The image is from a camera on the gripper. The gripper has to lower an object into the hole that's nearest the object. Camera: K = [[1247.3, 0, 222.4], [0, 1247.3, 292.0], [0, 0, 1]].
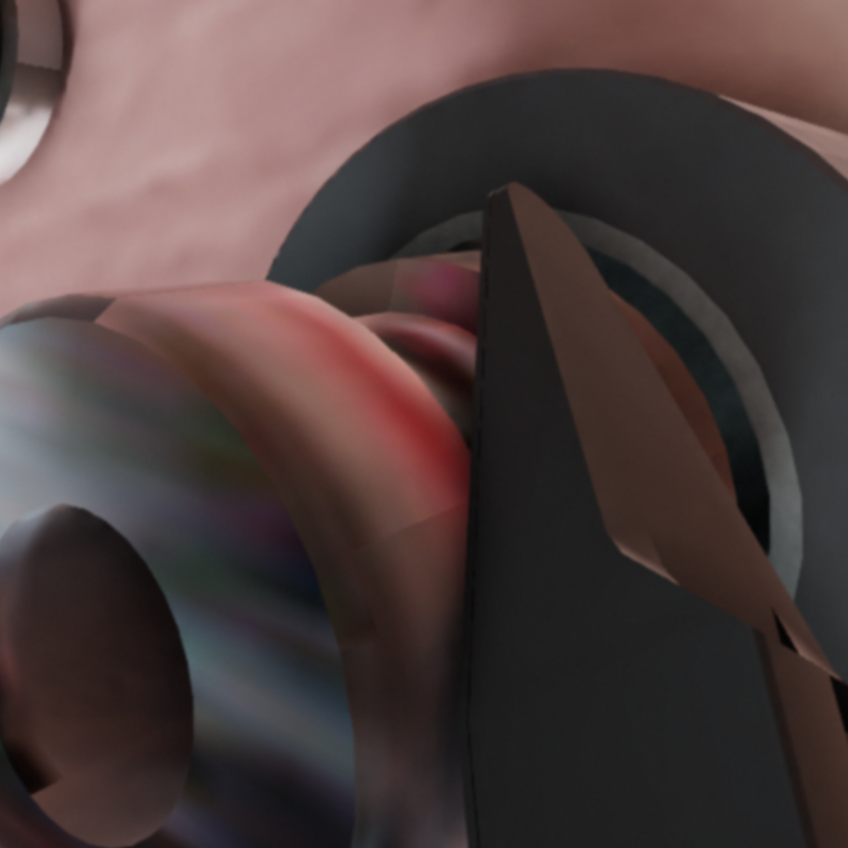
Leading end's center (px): (512, 482)
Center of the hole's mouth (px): (528, 473)
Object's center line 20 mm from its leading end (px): (357, 519)
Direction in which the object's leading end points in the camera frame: [0.65, 0.00, 0.76]
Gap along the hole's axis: 2 mm
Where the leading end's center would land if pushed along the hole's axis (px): (527, 478)
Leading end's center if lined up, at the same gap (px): (514, 477)
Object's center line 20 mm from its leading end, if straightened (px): (351, 518)
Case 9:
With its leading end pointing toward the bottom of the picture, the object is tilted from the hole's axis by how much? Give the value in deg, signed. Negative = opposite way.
0
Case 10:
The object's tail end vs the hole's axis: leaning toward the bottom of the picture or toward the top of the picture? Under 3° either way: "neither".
neither
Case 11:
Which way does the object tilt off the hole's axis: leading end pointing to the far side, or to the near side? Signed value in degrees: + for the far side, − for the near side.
1
